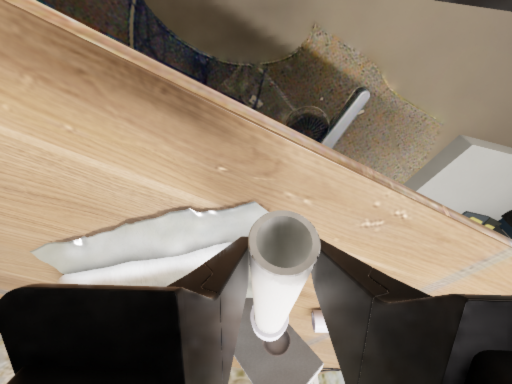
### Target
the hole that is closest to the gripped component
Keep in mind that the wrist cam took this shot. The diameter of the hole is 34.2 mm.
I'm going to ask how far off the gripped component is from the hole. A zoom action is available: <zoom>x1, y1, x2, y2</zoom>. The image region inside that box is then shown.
<zoom>160, 184, 360, 384</zoom>
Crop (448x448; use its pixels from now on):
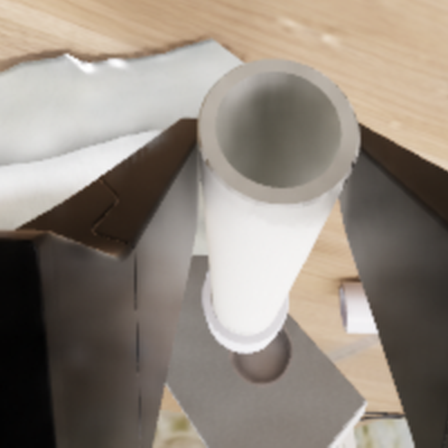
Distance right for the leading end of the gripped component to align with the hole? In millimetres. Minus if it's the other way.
4.9
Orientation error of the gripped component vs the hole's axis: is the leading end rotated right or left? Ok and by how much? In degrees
Left, 3°
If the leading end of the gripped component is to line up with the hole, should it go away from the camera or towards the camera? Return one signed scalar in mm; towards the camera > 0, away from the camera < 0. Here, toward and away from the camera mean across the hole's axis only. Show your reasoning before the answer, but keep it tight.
Leading end at [244, 307], hole at [260, 348]
Gap along the axis ≈ 97.8 mm
Pushed straight in, it lands at [255, 373]
Its miss has a component of 23.5 px towards the camera
Scale that way ≈ 2.04 px/mm
Offset = 23.5 / 2.04 = 11.5 mm
Answer: -11.5
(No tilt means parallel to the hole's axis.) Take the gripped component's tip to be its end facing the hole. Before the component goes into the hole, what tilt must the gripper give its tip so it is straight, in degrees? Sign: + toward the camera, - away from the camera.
+12°
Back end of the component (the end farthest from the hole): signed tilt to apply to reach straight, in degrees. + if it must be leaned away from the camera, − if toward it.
12°
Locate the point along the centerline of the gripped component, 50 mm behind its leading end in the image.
[247, 284]
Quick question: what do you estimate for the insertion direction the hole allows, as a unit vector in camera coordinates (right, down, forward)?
[0.10, 0.74, 0.67]
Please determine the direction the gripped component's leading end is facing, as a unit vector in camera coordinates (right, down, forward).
[0.02, 0.60, 0.80]
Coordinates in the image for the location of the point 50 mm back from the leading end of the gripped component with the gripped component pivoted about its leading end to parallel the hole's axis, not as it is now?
[234, 256]
